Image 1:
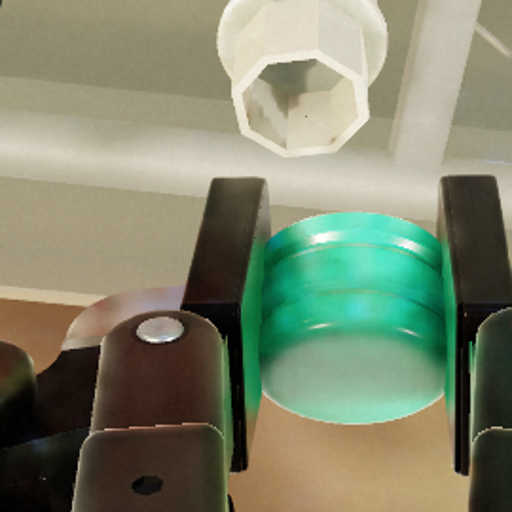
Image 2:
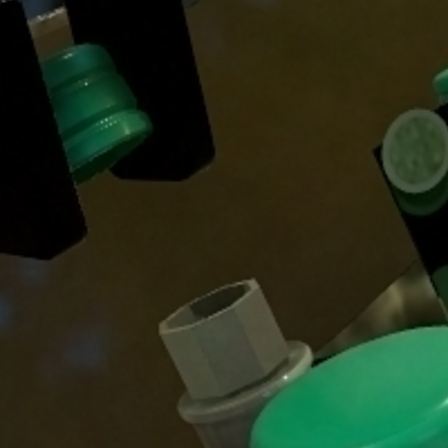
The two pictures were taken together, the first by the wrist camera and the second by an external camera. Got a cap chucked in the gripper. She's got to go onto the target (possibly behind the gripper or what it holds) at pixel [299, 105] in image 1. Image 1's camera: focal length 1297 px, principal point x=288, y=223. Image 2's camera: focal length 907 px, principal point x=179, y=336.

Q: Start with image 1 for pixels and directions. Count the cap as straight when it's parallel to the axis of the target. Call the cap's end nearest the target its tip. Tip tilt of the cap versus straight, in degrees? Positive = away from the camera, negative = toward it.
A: -10°
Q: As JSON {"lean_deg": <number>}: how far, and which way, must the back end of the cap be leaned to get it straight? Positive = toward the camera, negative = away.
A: {"lean_deg": 10}
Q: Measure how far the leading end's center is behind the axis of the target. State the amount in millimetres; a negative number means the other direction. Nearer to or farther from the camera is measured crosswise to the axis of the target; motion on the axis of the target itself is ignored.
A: 2.9
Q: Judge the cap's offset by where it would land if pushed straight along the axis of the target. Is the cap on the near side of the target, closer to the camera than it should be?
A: No
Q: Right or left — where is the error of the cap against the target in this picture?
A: Right
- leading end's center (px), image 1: x=352, y=268
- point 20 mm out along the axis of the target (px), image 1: x=297, y=199
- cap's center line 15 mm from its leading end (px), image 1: x=353, y=369
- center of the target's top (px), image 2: x=208, y=305
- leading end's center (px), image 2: x=90, y=170
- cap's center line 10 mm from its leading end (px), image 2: x=58, y=118
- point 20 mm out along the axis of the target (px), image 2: x=157, y=203
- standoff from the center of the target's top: 30.1 mm
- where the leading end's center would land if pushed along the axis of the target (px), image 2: x=169, y=327
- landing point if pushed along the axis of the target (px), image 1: x=350, y=121
